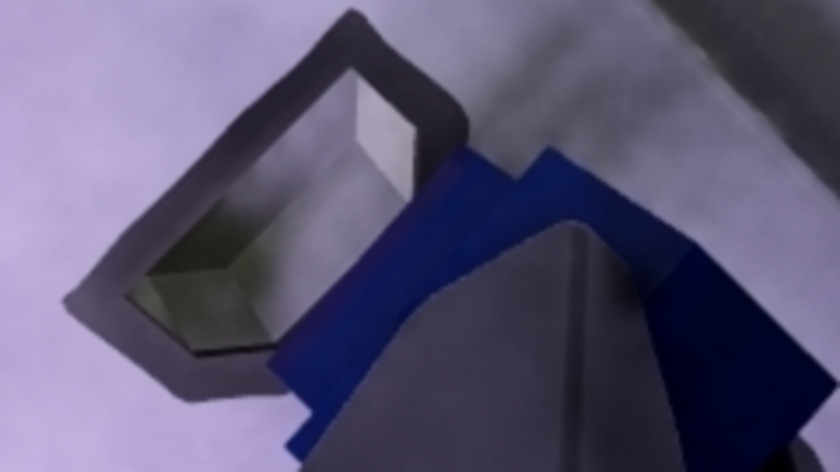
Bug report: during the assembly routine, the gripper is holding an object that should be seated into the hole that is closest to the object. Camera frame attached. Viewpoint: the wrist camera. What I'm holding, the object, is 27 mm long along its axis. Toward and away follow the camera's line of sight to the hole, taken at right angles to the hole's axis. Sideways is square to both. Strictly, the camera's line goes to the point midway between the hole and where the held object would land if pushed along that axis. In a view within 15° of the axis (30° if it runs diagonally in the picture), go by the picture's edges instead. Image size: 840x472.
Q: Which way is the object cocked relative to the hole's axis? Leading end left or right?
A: left
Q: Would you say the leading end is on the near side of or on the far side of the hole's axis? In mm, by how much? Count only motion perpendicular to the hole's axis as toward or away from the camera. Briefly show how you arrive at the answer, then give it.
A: Leading end at (409, 294), hole at (293, 228)
Gap along the axis ≈ 8.5 mm
Pushed straight in, it lands at (362, 233)
Its miss has a component of 44.9 px to the far side
Scale that way ≈ 14.91 px/mm
Offset = 44.9 / 14.91 = 3.0 mm
Final answer: far side, 3.0 mm
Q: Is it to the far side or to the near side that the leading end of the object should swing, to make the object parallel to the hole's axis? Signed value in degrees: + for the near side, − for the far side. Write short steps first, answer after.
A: Leading end at (409, 294)
10 mm back along its center line: (484, 356)
If it were straight, that would be at (469, 373)
The difference has a component of 3.4 px to the near side
At about 15.77 px/mm, that's 3.4 / 15.77 = 0.2 mm
Its rear end leans asin(0.2 / 10) = 1° that way, so its leading end points to the far side
Final answer: 1
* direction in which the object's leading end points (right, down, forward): [-0.41, -0.23, 0.88]
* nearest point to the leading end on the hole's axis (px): (337, 290)
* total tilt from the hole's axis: 7°
